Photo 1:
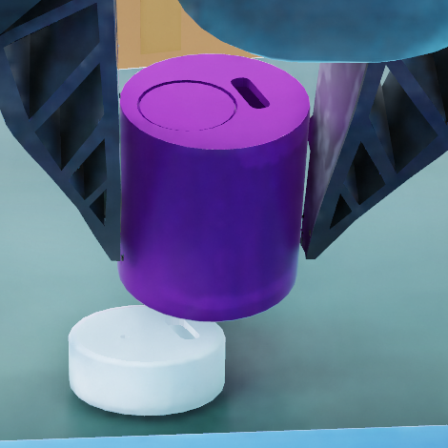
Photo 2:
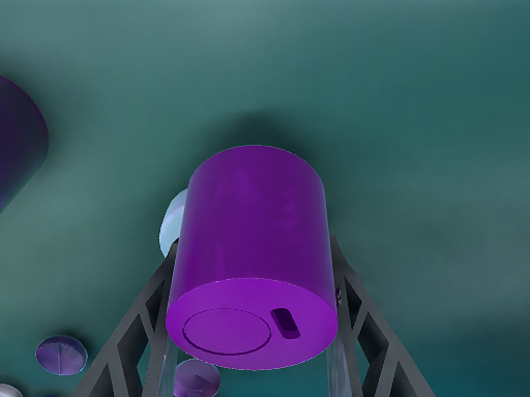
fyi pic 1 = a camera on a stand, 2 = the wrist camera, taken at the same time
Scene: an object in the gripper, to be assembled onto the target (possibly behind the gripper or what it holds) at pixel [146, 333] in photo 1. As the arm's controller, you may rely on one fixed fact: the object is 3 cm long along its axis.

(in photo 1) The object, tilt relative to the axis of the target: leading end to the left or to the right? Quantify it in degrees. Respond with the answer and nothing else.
1° left
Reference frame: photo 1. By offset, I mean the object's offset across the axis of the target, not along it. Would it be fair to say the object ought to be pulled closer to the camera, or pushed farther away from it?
pulled
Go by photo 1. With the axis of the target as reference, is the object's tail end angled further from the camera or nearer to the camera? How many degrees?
14° nearer
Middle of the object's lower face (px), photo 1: (206, 269)
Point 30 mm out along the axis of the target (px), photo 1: (145, 138)
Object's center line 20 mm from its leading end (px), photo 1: (211, 158)
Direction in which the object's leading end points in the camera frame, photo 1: [0.04, 0.82, 0.58]
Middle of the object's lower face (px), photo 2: (256, 197)
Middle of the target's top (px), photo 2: (210, 244)
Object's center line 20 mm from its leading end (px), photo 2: (253, 278)
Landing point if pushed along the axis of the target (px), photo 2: (256, 187)
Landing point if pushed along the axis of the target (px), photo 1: (206, 294)
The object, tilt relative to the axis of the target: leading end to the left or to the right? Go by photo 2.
Left
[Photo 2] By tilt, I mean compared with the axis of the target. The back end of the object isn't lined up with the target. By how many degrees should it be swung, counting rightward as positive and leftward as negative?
-2°
